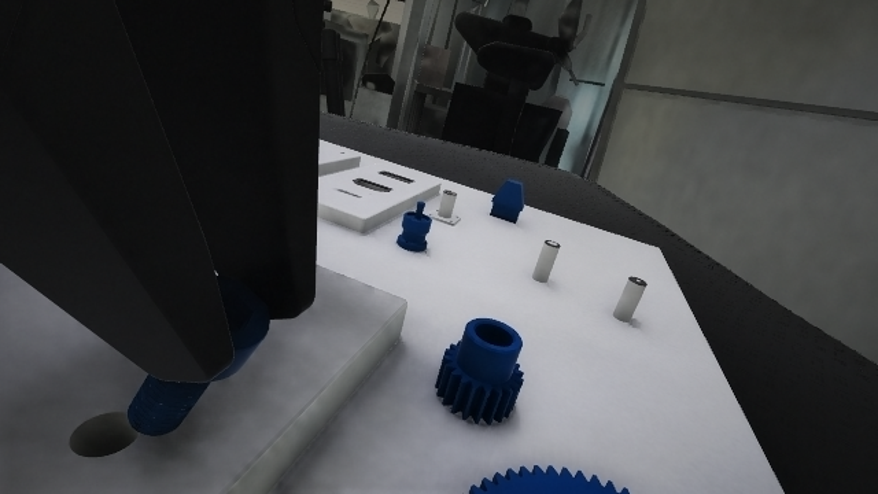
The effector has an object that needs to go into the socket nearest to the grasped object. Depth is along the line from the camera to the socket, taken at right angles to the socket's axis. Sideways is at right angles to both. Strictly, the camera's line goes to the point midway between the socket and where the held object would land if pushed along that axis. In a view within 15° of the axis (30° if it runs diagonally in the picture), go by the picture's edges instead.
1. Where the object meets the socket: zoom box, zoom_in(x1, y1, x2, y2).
zoom_in(0, 234, 260, 494)
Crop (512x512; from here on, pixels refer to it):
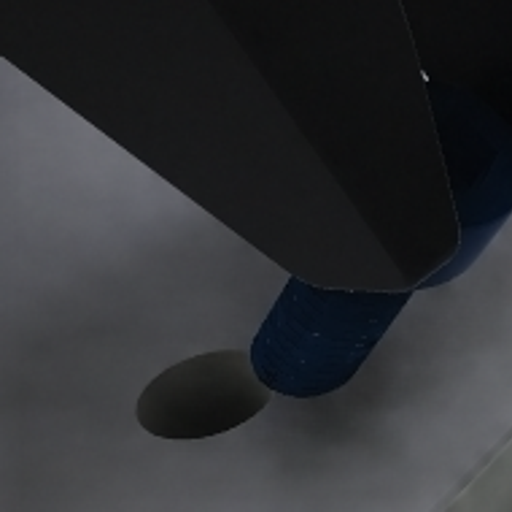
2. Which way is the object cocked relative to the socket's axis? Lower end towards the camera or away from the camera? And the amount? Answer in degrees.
21° away
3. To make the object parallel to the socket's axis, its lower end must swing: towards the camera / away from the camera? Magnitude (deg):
21° towards
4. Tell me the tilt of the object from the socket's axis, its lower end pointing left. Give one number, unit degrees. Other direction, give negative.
+15
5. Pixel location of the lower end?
(308, 351)
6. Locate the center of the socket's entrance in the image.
(209, 391)
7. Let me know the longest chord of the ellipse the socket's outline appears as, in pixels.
144
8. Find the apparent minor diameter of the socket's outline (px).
78
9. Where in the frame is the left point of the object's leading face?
(249, 357)
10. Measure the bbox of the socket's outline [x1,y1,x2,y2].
[137, 350, 276, 436]
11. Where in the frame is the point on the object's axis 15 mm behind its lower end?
(374, 252)
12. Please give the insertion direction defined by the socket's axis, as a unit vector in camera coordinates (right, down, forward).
[-0.24, 0.90, 0.36]
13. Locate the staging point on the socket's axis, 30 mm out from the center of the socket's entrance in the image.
(194, 64)
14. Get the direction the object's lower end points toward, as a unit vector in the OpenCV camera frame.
[-0.61, 0.66, 0.43]
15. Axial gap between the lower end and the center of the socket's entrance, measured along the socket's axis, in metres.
0.0035 m
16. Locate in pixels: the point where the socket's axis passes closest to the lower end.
(208, 358)
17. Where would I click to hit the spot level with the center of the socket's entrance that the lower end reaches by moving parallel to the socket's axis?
(308, 382)
